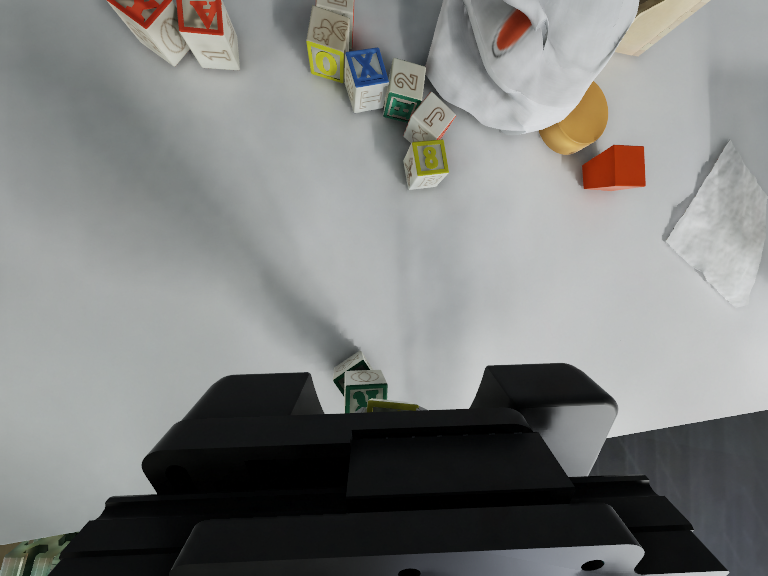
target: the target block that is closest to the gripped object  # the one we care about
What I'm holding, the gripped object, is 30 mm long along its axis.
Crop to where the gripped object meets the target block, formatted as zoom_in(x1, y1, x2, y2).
zoom_in(340, 340, 460, 460)
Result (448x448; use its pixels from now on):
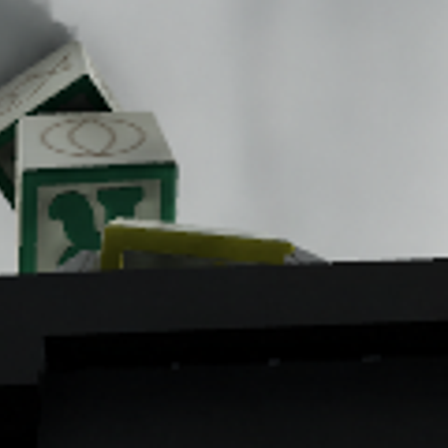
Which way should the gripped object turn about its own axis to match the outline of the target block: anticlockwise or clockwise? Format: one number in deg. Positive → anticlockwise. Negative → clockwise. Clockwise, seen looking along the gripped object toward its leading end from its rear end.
6.0
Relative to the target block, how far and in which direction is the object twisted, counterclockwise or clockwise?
It's twisted 6.0° clockwise.
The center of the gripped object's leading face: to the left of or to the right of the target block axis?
Right
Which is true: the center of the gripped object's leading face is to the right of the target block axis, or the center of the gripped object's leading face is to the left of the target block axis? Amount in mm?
Right, 11.7 mm
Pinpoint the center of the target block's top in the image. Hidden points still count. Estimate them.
[99, 245]
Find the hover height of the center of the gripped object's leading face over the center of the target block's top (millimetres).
11.8 mm
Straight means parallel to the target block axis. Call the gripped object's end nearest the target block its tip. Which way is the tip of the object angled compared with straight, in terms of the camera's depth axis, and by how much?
Away from the camera, 25.5°
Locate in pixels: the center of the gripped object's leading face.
[186, 317]
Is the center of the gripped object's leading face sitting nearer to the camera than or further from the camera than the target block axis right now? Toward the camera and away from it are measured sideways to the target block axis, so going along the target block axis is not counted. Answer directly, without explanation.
Further
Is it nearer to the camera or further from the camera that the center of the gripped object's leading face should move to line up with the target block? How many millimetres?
Nearer, 11.9 mm
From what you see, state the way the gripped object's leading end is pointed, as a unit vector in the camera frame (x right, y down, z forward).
[0.00, 0.40, 0.92]
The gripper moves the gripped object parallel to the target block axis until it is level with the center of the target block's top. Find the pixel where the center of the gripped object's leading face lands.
[174, 282]
